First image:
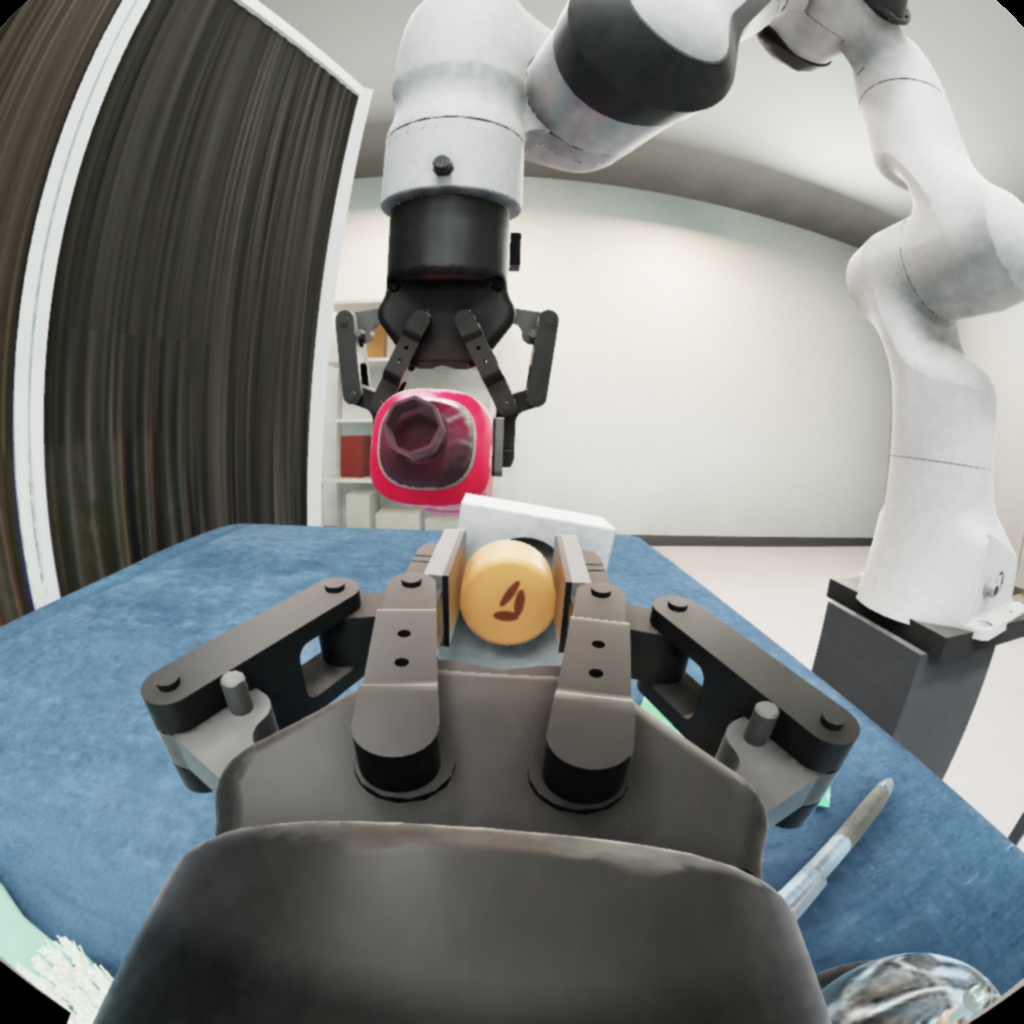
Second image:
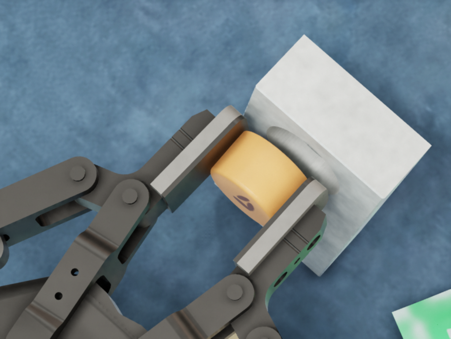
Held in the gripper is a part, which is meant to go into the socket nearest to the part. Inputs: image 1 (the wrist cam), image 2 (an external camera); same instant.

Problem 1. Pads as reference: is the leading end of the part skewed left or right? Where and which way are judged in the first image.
Left
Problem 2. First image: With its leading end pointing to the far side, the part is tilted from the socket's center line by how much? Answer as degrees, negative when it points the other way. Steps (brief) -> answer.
Leading end at (507, 581)
10 mm back along its center line: (507, 594)
If it were straight, that would be at (508, 591)
The difference has a component of 2.7 px to the far side
At about 2.95 px/mm, that's 2.7 / 2.95 = 0.9 mm
Its rear end leans asin(0.9 / 10) = 5° that way, so its leading end points to the near side
=> -5
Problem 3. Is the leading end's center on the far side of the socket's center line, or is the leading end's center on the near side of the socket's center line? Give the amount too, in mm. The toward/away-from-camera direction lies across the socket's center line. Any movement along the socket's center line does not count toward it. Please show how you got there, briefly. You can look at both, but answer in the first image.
The first image: leading end at (507, 581), socket at (523, 581)
The second image: leading end at (277, 161), socket at (302, 160)
Let g be the gap along the axis, d the offset away from the first image's camera, and s the offset to the right in the first image
s ≈ -5.4 mm
In the first image it looks -0.6 mm out along the axis: 0.31 g + 0.95 d + 0.05 s = -0.6
In the second image it looks 5.9 mm out along the axis: 0.95 g + 0.3 d - 0.11 s = 5.9
Solving: g = 6.3 mm, d = -2.4 mm
=> Near side, 2.4 mm
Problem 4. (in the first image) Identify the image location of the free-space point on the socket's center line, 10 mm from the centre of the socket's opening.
(524, 590)
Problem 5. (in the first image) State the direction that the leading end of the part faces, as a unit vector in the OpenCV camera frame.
[-0.02, -0.26, 0.97]
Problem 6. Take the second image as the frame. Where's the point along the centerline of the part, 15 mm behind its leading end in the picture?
(248, 194)
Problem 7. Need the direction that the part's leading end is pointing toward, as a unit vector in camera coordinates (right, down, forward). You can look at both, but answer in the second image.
[0.65, -0.73, 0.20]
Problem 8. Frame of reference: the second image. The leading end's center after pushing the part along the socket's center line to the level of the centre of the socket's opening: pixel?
(290, 148)
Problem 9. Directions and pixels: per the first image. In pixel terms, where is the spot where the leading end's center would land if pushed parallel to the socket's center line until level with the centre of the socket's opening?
(507, 576)
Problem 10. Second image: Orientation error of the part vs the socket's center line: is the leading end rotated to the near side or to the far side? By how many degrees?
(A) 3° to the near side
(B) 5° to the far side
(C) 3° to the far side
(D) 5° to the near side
D
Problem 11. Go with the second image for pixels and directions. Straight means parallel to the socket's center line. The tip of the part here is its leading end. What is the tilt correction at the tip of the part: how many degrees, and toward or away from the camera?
5° away from the camera
